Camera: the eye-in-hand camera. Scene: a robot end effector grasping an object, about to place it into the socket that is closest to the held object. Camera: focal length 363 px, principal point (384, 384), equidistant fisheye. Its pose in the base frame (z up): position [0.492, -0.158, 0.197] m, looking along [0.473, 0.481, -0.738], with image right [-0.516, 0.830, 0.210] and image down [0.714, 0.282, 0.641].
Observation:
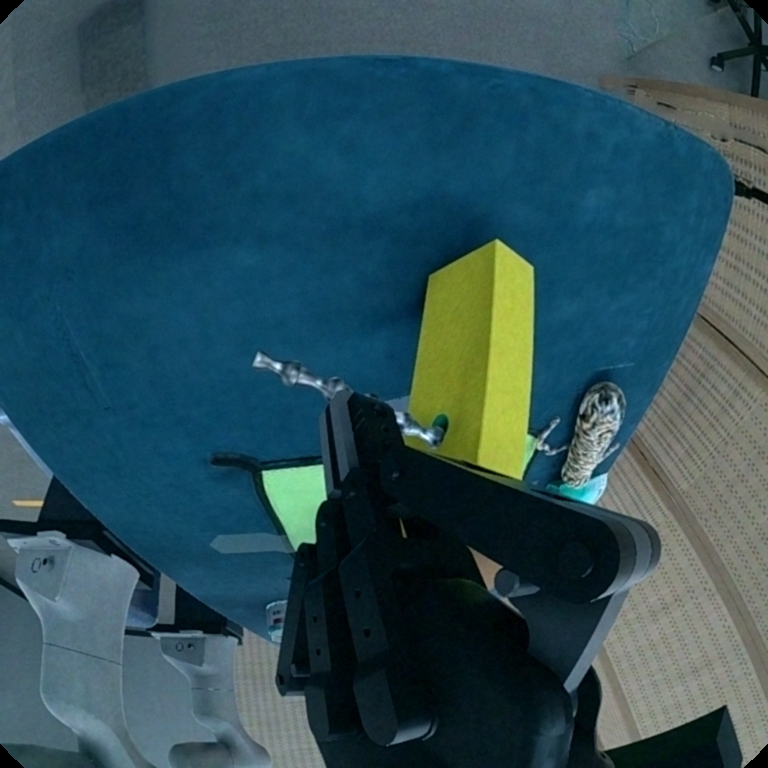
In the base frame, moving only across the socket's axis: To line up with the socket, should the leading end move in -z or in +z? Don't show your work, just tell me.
-z
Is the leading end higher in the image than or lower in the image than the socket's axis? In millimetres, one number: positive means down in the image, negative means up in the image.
6
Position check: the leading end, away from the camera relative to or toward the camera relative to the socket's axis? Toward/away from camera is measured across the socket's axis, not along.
toward
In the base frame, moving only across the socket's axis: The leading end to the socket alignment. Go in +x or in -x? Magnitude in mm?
+x, 2 mm
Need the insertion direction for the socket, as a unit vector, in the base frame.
[0.00, 1.00, 0.00]
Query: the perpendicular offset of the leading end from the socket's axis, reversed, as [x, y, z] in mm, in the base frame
[1.5, 0.0, -10.9]
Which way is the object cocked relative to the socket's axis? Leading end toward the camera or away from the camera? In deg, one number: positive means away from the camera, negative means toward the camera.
-5
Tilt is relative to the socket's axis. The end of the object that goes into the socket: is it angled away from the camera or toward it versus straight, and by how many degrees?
Toward the camera, 5°
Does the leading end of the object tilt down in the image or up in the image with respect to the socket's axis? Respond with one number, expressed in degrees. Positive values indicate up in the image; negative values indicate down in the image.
-6
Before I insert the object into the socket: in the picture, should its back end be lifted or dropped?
Dropped
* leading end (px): (437, 438)
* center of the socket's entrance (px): (440, 426)
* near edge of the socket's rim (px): (447, 428)
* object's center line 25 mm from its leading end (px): (390, 418)
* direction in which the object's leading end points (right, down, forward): [0.83, 0.39, 0.40]
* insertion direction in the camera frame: [0.83, 0.28, 0.48]
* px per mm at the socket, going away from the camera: 1.3
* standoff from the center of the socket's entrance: 7 mm
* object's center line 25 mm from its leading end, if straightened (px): (390, 426)
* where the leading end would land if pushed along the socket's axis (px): (449, 441)
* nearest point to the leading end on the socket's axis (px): (428, 423)
